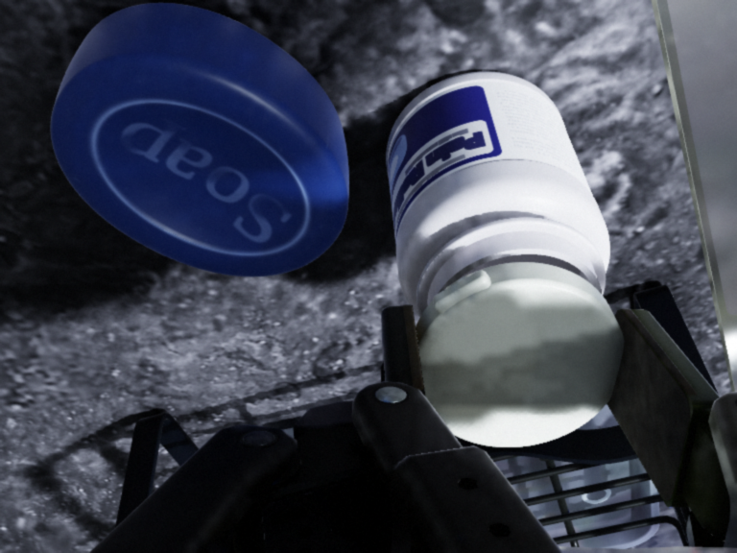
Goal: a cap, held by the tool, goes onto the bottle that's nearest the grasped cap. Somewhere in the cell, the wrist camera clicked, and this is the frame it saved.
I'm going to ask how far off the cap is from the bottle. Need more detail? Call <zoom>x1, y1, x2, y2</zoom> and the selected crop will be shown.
<zoom>290, 180, 650, 540</zoom>
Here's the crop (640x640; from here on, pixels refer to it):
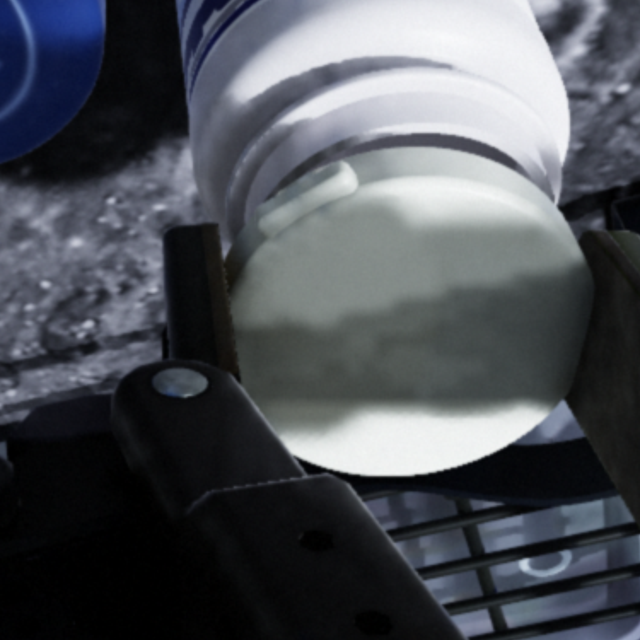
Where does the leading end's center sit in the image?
(396, 300)
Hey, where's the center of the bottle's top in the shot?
(401, 239)
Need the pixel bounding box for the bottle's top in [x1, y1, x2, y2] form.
[248, 122, 556, 339]
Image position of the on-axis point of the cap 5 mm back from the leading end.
(403, 327)
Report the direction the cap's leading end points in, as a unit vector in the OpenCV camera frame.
[-0.01, -0.54, 0.84]
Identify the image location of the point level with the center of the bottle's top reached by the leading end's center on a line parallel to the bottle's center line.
(385, 256)
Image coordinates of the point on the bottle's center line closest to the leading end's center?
(413, 283)
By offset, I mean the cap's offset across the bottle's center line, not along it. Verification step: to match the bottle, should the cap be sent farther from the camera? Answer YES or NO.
NO
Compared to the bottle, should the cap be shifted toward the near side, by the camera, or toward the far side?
Toward the near side, 2.3 mm.
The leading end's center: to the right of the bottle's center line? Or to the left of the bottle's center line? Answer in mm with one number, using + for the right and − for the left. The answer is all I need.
-2.4
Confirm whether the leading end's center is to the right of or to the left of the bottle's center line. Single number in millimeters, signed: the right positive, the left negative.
-2.4
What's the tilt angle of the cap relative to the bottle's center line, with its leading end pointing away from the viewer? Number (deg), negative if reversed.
10.5
